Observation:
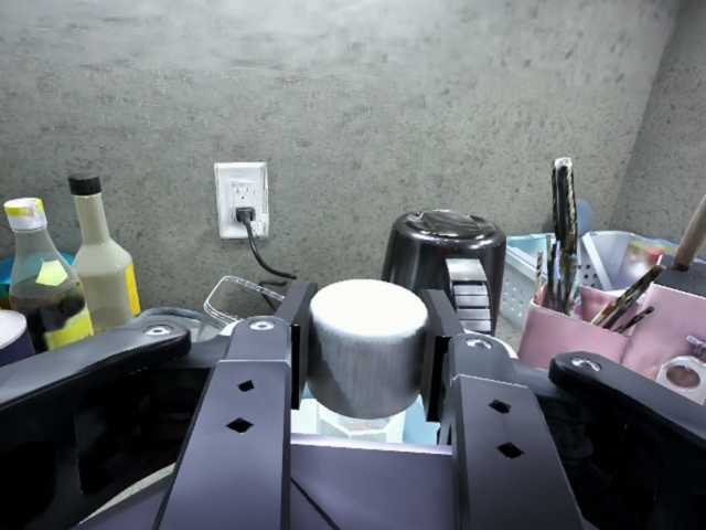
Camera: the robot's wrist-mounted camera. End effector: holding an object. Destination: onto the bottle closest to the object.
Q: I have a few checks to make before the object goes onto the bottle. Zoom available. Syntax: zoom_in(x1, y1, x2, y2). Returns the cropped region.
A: zoom_in(230, 250, 490, 510)
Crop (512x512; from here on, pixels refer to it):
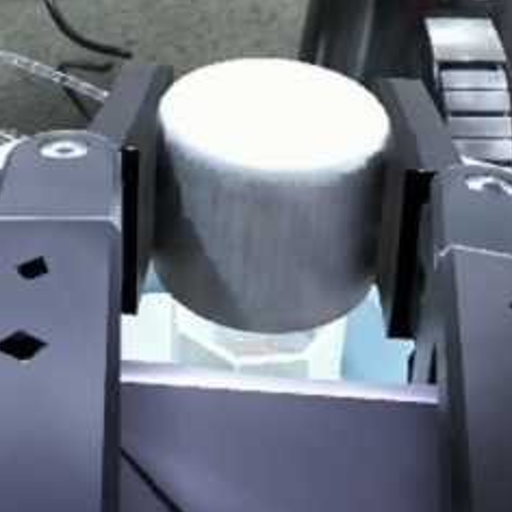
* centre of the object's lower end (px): (263, 253)
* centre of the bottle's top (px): (258, 298)
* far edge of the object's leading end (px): (268, 187)
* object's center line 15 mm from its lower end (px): (271, 165)
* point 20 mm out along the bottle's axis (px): (266, 187)
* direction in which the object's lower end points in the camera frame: [-0.06, 0.91, 0.42]
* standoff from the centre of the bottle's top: 10.6 mm
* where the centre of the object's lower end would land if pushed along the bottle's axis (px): (258, 310)
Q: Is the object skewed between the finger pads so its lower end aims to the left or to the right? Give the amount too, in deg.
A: 0°
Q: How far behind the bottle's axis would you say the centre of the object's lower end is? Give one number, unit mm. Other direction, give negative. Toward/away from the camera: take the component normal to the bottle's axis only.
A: -2.6
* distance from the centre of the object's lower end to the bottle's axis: 2.6 mm
